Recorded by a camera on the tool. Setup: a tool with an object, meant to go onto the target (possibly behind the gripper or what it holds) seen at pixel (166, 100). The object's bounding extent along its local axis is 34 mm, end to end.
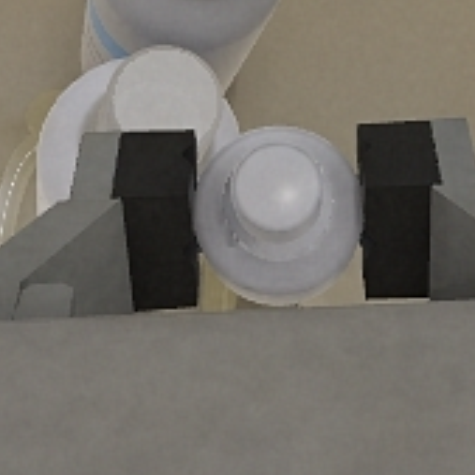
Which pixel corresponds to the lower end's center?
(279, 224)

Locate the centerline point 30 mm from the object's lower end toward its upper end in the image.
(277, 191)

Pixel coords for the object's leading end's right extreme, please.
(359, 224)

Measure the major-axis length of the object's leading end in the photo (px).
161 px

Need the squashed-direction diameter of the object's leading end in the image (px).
158 px

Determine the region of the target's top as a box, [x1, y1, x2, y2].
[110, 46, 220, 154]

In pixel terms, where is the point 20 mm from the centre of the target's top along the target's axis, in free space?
(179, 69)

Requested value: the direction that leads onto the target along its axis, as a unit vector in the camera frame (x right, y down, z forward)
[-0.21, 0.26, 0.94]

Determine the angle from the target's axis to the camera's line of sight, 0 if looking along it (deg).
13°

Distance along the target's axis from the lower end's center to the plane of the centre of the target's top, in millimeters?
Can't tell exactly from nearly end-on: about 9 to 31 mm. A side view would settle it.

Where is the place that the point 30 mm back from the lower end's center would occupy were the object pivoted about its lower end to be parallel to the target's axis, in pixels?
(321, 193)

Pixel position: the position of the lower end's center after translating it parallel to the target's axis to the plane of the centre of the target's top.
(265, 234)

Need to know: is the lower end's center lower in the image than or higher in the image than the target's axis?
lower
